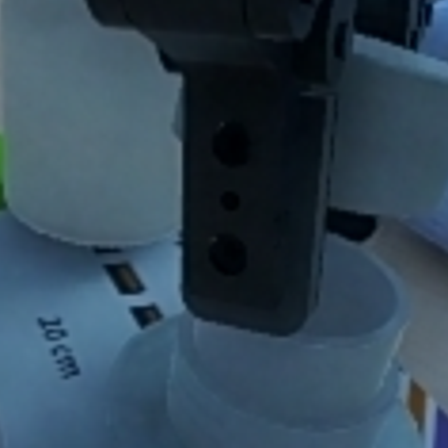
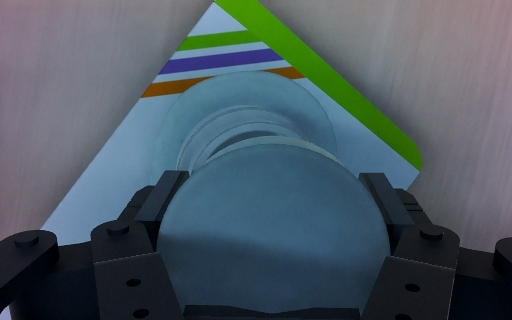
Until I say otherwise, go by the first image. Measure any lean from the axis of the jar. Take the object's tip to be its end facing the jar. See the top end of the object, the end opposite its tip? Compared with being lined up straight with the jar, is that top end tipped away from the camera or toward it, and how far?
Away from the camera, 10 degrees.
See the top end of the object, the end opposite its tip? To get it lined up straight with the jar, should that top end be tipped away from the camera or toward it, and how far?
Toward the camera, 10 degrees.
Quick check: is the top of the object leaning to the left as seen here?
No.
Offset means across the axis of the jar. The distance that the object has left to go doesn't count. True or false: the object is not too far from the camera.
False
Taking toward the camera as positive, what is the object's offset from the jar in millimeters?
-1.4 mm
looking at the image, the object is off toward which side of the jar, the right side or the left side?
the left side
